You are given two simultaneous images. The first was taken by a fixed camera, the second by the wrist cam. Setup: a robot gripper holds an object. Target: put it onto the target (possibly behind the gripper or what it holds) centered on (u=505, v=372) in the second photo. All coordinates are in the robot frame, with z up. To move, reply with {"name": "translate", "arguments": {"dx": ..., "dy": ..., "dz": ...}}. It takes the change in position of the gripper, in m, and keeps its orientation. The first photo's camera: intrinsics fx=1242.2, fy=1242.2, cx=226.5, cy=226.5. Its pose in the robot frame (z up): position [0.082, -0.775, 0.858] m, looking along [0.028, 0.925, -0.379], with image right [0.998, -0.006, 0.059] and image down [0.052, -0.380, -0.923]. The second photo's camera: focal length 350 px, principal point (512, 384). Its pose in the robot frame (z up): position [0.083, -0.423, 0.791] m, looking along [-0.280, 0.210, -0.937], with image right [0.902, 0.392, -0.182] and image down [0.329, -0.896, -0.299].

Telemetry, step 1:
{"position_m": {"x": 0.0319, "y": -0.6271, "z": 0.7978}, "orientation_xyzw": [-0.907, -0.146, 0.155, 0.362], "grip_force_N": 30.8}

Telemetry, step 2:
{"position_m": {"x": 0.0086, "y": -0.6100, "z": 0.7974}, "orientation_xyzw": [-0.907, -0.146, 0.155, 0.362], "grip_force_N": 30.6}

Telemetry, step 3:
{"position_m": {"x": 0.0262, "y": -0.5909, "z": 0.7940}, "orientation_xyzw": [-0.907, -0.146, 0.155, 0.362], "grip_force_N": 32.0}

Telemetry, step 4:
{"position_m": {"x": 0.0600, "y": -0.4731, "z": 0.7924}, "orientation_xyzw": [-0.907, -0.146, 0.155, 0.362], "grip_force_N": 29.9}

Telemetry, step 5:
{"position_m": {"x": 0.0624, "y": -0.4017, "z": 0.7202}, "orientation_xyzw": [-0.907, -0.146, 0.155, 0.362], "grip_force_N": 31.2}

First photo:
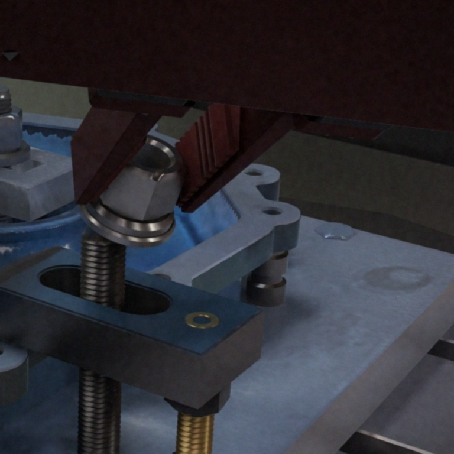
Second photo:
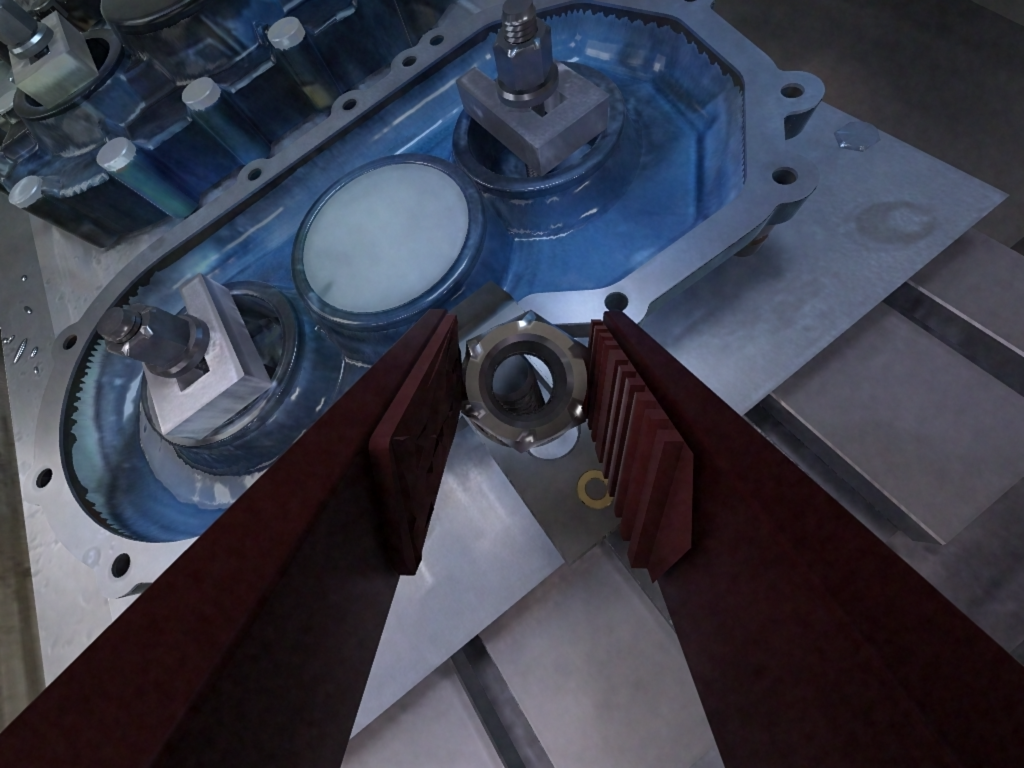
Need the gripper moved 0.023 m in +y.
{"name": "translate", "arguments": {"dx": 0.0000, "dy": 0.0230, "dz": 0.0000}}
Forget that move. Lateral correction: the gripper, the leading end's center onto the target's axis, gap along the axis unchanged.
{"name": "translate", "arguments": {"dx": -0.0072, "dy": 0.0027, "dz": 0.0000}}
